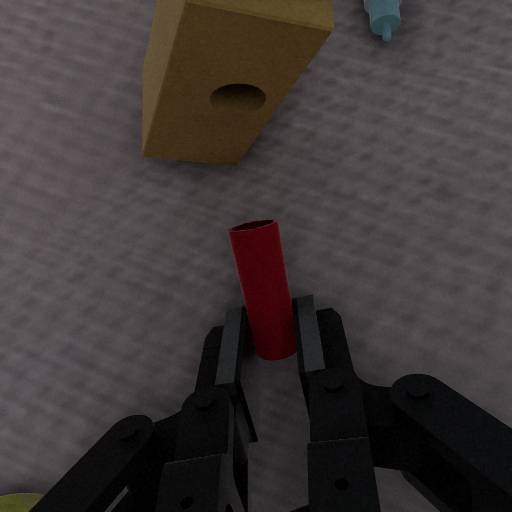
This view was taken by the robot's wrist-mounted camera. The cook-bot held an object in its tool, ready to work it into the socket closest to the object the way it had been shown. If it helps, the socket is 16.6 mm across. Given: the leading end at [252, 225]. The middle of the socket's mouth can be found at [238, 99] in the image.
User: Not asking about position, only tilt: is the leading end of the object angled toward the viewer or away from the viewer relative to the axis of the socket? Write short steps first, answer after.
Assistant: If it were straight, the object would be seen about 73° from end-on
It's seen about 99° from end-on
Its rear end leans 99 - 73 = 26° away from the viewer, so its leading end points toward the viewer
Final answer: toward
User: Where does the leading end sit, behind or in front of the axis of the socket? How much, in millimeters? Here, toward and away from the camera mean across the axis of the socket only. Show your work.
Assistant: Leading end at [252, 225], socket at [238, 99]
Gap along the axis ≈ 37.0 mm
Pushed straight in, it lands at [247, 111]
Its miss has a component of 11.9 px away from the viewer
Scale that way ≈ 1.74 px/mm
Offset = 11.9 / 1.74 = 6.8 mm
Final answer: behind, 6.8 mm
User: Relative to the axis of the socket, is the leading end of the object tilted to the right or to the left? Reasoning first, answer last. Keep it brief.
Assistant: Leading end at [252, 225]
30 mm back along its center line: [272, 320]
If it were straight, that would be at [256, 328]
The difference has a component of 16.7 px to the right
At about 3.44 px/mm, that's 16.7 / 3.44 = 4.9 mm
Its rear end leans asin(4.9 / 30) = 9° that way, so its leading end points to the left
Final answer: left
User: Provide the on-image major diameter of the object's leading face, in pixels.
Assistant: 51 px
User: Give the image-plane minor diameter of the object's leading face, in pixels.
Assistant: 8 px
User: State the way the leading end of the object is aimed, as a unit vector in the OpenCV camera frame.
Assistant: [-0.20, -0.96, -0.21]
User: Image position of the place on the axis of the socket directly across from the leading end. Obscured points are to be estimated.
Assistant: [242, 218]
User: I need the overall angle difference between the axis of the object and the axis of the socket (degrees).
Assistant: 28°
